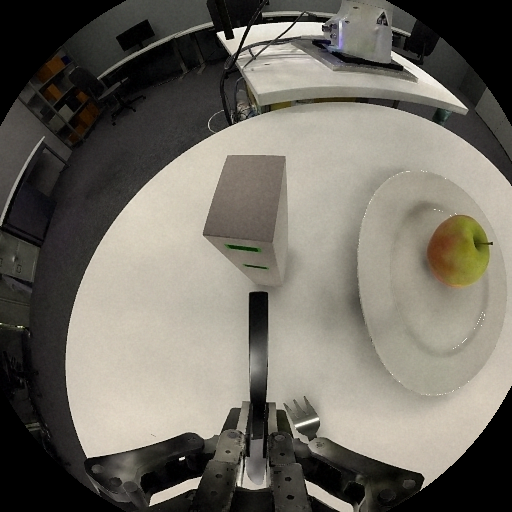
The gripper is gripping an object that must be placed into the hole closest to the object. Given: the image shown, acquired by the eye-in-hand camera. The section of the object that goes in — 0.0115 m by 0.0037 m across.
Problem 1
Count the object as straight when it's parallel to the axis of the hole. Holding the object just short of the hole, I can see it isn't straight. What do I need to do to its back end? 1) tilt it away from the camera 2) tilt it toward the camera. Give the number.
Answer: 2
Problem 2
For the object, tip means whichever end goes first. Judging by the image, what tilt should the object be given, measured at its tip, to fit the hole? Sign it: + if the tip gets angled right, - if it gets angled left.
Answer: 10°
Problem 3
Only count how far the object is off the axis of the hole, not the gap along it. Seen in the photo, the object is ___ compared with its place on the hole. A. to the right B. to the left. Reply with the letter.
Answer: A
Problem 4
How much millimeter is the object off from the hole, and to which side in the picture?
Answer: 4.0 mm to the right
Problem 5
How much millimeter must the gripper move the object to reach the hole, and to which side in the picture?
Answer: 4.0 mm to the left
